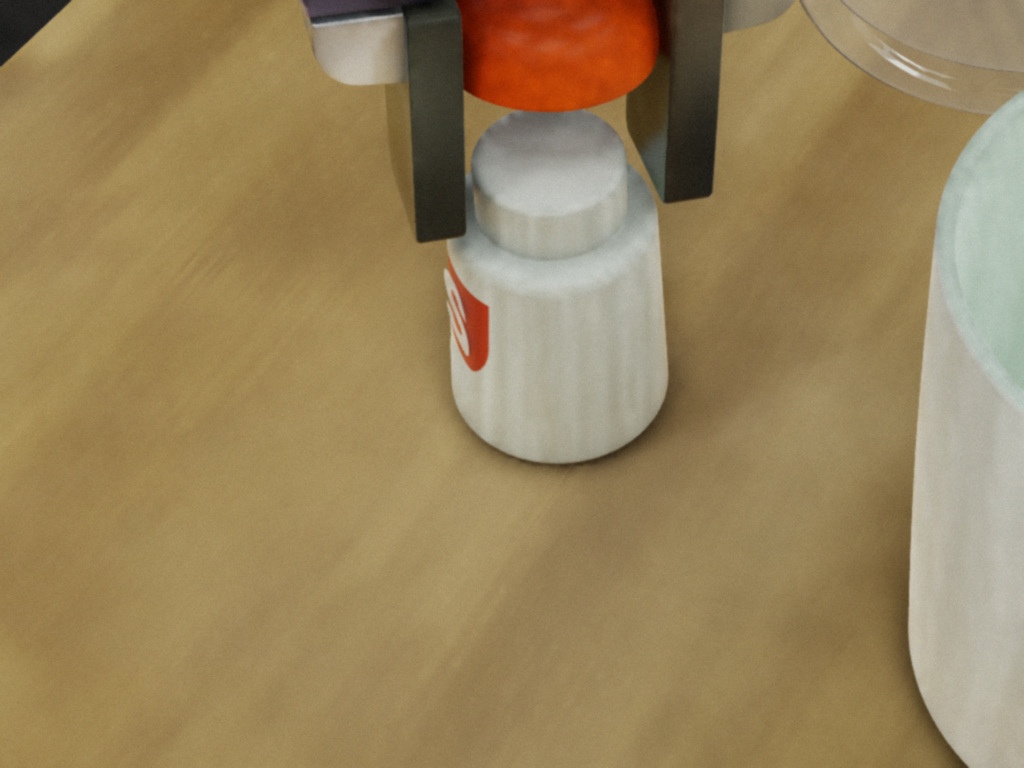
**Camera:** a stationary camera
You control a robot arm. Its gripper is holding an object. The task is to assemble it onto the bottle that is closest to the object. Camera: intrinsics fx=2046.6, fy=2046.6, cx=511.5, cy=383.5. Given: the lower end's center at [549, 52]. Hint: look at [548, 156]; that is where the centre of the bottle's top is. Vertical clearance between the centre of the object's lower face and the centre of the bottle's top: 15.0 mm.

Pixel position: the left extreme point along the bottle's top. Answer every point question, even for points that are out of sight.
[469, 160]
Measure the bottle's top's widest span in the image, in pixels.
154
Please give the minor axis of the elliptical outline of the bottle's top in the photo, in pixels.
109
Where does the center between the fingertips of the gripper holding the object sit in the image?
[547, 173]
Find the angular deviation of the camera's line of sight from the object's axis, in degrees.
57
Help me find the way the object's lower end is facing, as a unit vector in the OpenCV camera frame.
[0.01, 0.74, 0.67]
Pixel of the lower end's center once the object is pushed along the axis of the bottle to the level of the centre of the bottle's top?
[552, 131]
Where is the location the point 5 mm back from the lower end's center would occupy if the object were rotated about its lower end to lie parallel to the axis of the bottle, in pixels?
[547, 24]
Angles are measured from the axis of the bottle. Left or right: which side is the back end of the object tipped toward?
Right
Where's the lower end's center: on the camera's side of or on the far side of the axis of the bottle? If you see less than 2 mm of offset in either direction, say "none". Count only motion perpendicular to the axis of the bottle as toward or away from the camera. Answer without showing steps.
Far side
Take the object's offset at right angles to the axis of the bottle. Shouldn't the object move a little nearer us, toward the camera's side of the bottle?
Yes
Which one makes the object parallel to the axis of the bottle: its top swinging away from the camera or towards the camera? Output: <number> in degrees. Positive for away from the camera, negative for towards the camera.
-9
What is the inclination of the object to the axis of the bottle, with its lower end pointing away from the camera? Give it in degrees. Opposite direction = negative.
-9
